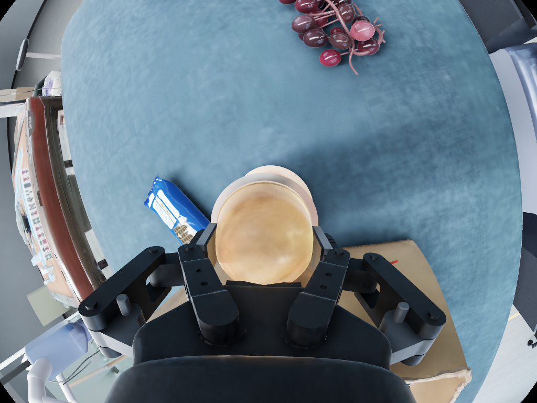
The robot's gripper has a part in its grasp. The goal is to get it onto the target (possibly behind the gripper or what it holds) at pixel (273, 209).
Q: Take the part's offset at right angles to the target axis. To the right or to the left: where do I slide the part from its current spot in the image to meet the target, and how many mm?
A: To the left, 10.7 mm
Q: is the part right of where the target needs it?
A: yes
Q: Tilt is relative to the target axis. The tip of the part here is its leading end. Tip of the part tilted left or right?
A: Left
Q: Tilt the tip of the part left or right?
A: Right
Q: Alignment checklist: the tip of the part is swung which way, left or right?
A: left
